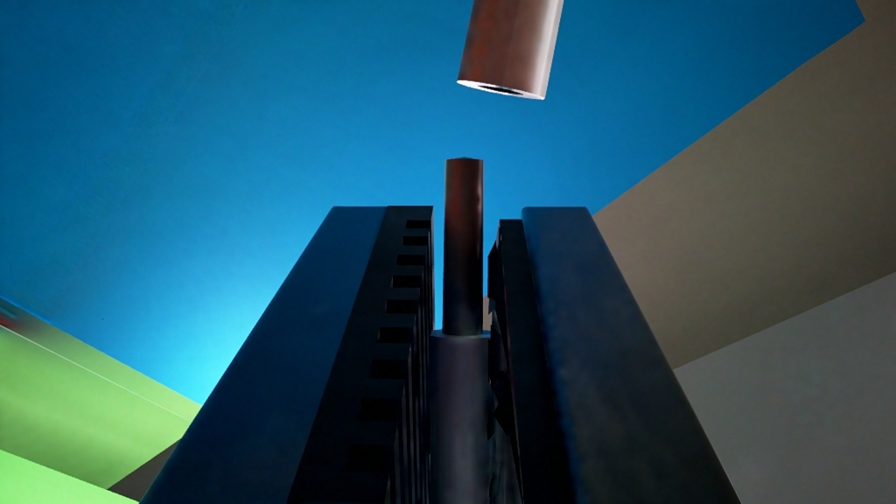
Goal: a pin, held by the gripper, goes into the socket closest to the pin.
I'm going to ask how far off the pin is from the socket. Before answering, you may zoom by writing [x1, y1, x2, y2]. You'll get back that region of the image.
[260, 14, 750, 504]
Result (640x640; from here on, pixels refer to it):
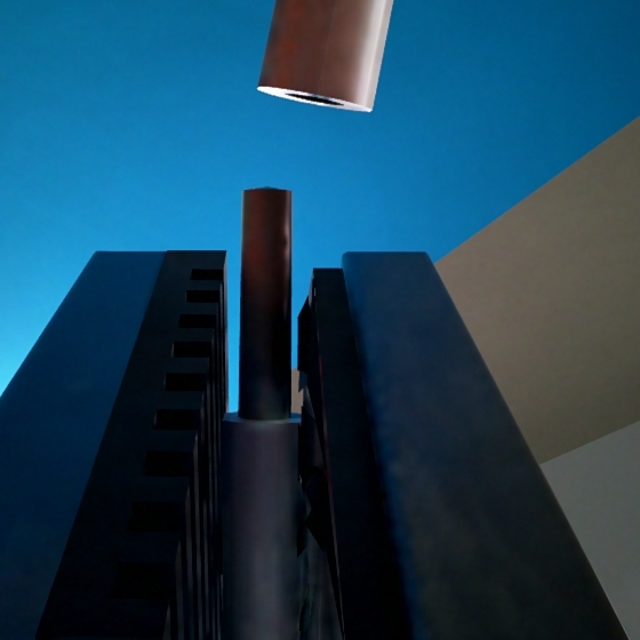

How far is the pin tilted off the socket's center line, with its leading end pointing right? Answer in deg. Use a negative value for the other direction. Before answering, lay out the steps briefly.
Leading end at (267, 186)
20 mm back along its center line: (263, 497)
If it were straight, that would be at (194, 484)
The difference has a component of 70.2 px right
At about 15.37 px/mm, that's 70.2 / 15.37 = 4.6 mm
Its rear end leans asin(4.6 / 20) = 13° that way, so its leading end points left
Answer: -13

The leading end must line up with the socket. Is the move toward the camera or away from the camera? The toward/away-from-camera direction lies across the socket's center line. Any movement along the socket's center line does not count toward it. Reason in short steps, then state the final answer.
Leading end at (267, 186), socket at (315, 97)
Gap along the axis ≈ 5.0 mm
Pushed straight in, it lands at (286, 108)
Its miss has a component of 18.0 px away from the camera
Scale that way ≈ 1.95 px/mm
Offset = 18.0 / 1.95 = 9.2 mm
Answer: toward

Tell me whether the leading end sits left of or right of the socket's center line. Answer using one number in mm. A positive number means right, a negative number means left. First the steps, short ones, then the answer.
Leading end at (267, 186), socket at (315, 97)
Gap along the axis ≈ 5.0 mm
Pushed straight in, it lands at (286, 108)
Its miss has a component of 25.2 px left
Scale that way ≈ 16.9 px/mm
Offset = 25.2 / 16.9 = 1.5 mm
Answer: -1.5

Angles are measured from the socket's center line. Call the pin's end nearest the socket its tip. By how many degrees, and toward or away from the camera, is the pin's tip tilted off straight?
4 degrees, away from the camera.

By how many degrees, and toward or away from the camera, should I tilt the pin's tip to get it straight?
4 degrees, toward the camera.

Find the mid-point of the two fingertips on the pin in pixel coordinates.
(260, 412)

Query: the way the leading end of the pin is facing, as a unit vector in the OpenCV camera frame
[0.01, -1.00, -0.02]

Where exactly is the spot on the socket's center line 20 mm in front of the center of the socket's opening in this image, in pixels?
(229, 446)

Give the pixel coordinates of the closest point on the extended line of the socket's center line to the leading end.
(293, 187)
